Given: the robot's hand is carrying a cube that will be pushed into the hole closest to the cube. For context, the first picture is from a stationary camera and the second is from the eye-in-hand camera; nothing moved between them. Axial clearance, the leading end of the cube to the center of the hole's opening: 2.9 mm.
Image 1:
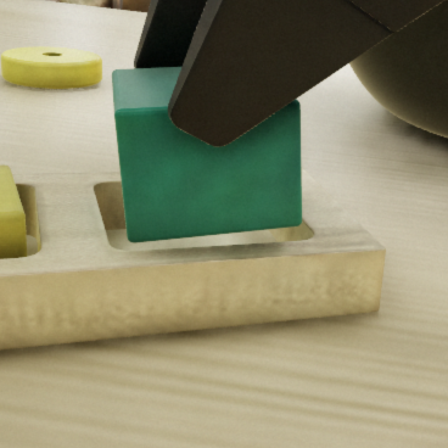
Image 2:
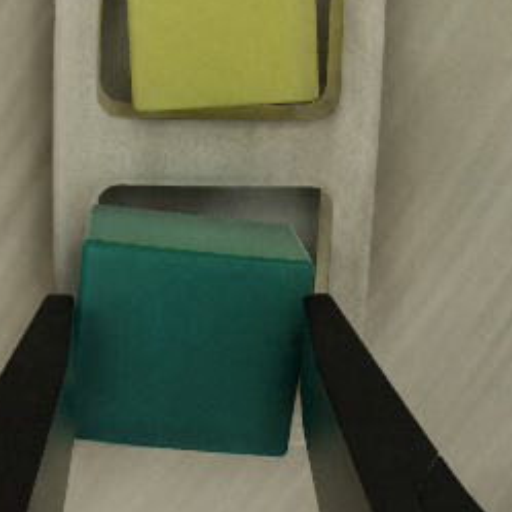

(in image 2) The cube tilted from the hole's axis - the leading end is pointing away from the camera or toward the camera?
Away
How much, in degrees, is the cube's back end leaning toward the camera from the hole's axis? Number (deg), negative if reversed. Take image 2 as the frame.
5
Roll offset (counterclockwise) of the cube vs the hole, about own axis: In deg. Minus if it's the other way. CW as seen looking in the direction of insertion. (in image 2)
-5
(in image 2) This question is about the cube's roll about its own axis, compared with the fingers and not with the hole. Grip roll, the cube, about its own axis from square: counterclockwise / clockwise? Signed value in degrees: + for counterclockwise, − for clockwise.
-6
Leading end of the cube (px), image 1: [207, 204]
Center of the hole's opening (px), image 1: [199, 208]
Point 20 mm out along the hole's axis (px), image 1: [202, 114]
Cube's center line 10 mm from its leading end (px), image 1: [204, 157]
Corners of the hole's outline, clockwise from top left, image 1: [91, 181], [265, 176], [320, 239], [110, 251]
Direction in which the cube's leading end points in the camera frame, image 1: [-0.02, 0.92, 0.38]
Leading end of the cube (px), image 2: [181, 303]
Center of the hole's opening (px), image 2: [212, 294]
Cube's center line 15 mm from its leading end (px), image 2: [185, 333]
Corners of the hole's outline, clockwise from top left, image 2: [95, 183], [334, 186], [320, 392], [94, 393]
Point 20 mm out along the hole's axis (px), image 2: [221, 344]
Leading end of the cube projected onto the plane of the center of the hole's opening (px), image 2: [181, 297]
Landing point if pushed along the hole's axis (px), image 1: [207, 217]
